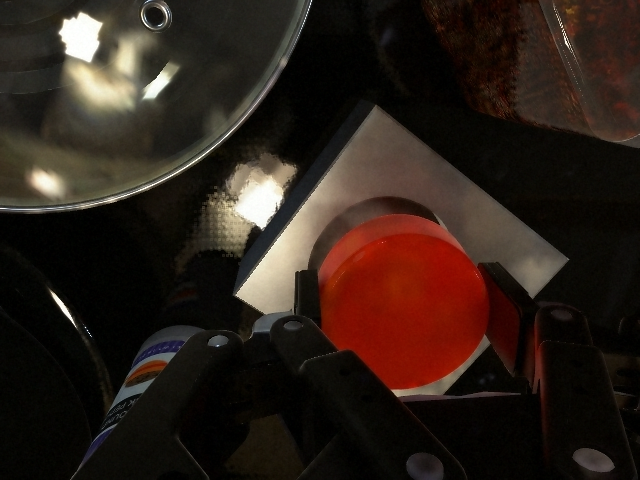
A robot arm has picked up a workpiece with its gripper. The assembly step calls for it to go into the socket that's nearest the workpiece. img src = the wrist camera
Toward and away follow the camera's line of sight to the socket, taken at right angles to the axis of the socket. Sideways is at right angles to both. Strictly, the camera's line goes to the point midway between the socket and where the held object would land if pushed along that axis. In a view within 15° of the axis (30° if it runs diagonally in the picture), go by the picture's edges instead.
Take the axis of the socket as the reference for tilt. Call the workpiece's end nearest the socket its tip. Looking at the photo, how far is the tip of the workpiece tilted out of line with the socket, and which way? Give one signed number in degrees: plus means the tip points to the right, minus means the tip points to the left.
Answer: 2°
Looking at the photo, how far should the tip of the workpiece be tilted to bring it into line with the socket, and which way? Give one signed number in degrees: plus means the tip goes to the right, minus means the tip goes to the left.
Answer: -2°
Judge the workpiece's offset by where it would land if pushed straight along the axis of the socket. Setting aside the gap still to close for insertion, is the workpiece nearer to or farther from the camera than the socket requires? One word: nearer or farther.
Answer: farther
